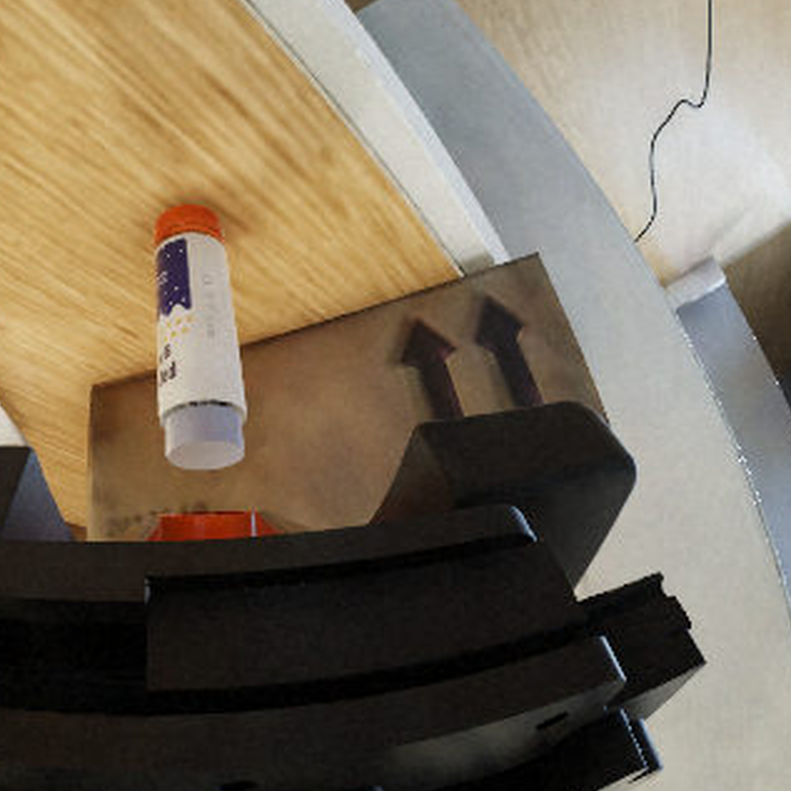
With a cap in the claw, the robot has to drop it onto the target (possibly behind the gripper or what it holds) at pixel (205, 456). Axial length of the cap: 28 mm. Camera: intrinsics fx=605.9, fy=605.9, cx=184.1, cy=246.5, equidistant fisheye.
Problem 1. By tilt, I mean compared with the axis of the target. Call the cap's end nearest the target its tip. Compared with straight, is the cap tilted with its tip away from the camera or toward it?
It's tilted with its tip toward the camera.
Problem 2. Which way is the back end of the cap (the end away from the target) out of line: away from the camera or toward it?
Away from the camera
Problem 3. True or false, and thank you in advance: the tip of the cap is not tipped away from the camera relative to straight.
True
